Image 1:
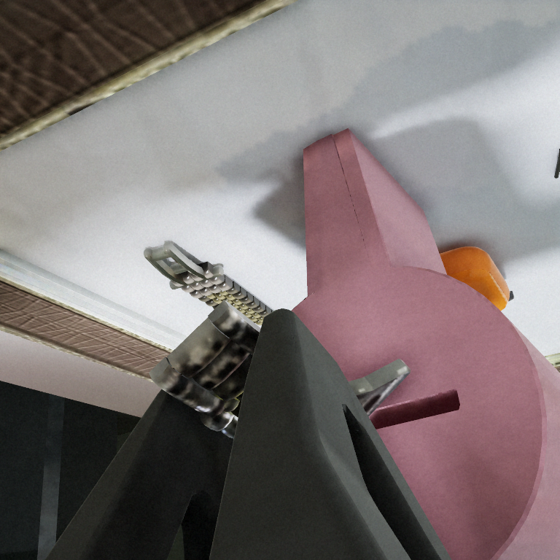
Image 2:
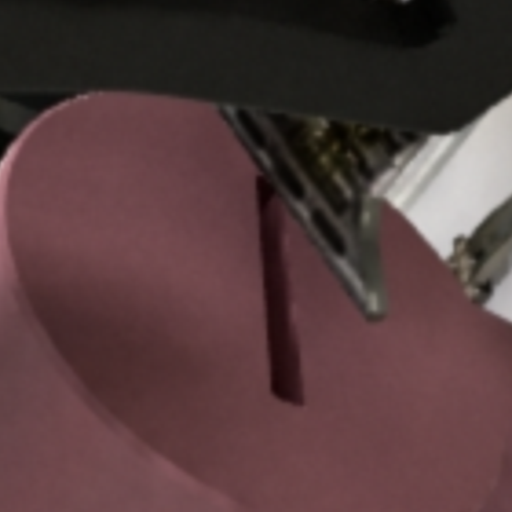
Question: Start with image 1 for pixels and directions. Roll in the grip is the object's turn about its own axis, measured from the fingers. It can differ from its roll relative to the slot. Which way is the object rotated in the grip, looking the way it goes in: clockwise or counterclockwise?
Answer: counterclockwise
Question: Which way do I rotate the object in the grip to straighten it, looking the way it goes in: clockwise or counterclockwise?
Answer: clockwise
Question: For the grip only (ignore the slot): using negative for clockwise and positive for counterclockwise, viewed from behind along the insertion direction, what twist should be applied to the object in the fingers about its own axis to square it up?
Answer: -18.8°
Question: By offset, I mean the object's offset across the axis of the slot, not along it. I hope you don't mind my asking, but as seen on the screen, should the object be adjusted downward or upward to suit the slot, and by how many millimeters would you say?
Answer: Upward, 3.9 mm
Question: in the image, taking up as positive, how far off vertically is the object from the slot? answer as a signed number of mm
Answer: -3.9 mm
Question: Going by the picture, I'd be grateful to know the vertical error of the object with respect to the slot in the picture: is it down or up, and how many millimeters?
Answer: Down, 3.9 mm
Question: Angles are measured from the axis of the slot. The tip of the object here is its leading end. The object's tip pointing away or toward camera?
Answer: toward
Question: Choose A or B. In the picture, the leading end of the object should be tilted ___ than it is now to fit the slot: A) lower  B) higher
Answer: B
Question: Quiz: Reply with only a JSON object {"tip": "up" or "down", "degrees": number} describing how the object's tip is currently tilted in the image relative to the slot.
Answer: {"tip": "down", "degrees": 4.5}
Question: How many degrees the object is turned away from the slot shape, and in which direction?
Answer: 32.1° counterclockwise
